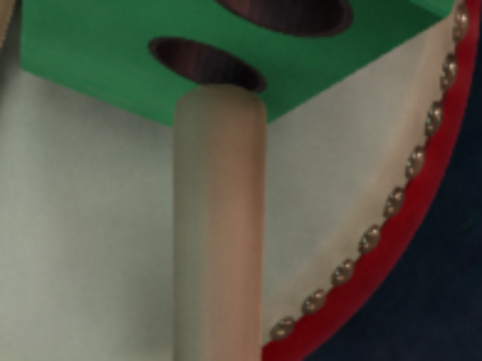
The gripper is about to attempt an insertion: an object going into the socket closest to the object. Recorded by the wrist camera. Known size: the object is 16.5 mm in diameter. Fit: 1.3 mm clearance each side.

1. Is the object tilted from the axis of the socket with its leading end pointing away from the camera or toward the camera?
away
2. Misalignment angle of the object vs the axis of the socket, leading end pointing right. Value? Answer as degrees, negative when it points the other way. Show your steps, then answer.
Leading end at [220, 94]
30 mm back along its center line: [217, 274]
If it were straight, that would be at [176, 268]
The difference has a component of 41.4 px right
At about 5.47 px/mm, that's 41.4 / 5.47 = 7.6 mm
Its tail end leans asin(7.6 / 30) = 15° that way, so its leading end points left
Final answer: -15
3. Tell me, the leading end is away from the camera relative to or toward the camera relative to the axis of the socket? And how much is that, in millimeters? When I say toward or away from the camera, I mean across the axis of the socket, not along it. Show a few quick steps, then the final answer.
Leading end at [220, 94], socket at [207, 67]
Gap along the axis ≈ 4.4 mm
Pushed straight in, it lands at [227, 67]
Its miss has a component of 7.0 px toward the camera
Scale that way ≈ 1.9 px/mm
Offset = 7.0 / 1.9 = 3.7 mm
Final answer: toward, 3.7 mm
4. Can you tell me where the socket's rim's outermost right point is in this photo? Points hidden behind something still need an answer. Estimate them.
[259, 85]
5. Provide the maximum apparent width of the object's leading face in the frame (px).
85 px
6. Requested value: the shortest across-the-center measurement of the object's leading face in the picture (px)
30 px
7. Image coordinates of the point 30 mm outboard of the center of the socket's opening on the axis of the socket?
[164, 240]
